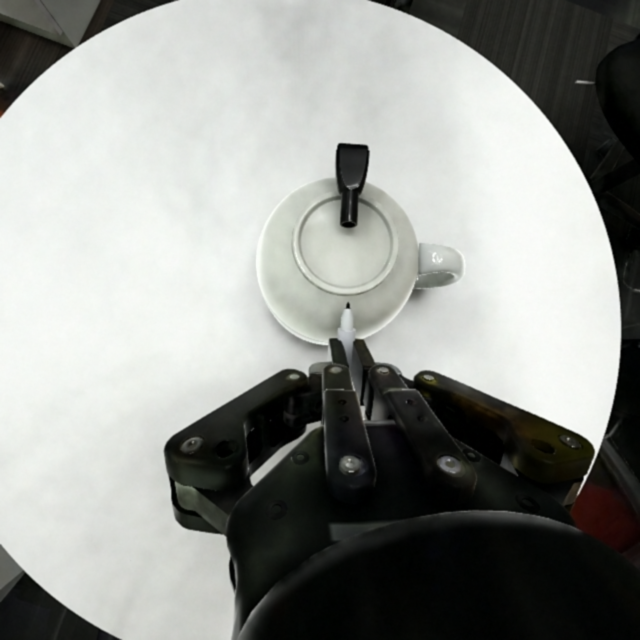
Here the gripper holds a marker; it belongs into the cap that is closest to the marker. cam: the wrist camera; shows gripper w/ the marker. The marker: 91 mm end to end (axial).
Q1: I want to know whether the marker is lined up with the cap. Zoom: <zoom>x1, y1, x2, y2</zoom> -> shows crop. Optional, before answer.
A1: <zoom>280, 180, 460, 360</zoom>
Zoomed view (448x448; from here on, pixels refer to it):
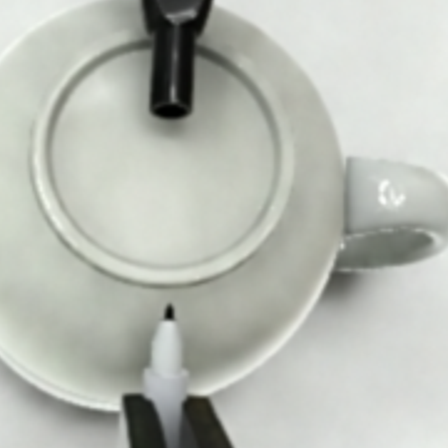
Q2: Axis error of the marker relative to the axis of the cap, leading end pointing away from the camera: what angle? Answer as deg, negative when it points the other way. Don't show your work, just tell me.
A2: -19
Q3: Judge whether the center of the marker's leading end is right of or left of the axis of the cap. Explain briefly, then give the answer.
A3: Leading end at (169, 302), cap at (170, 111)
Gap along the axis ≈ 44.2 mm
Pushed straight in, it lands at (179, 111)
Its miss has a component of 8.7 px right
Scale that way ≈ 4.38 px/mm
Offset = 8.7 / 4.38 = 2.0 mm
=> right
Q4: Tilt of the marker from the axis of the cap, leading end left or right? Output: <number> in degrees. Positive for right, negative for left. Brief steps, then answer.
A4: Leading end at (169, 302)
20 mm back along its center line: (165, 388)
If it were straight, that would be at (165, 391)
The difference has a component of 0.3 px left
At about 4.46 px/mm, that's 0.3 / 4.46 = 0.1 mm
Its tail end leans asin(0.1 / 20) = 0° that way
=> 0
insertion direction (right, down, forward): [0.06, -0.99, 0.09]
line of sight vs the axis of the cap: 66°
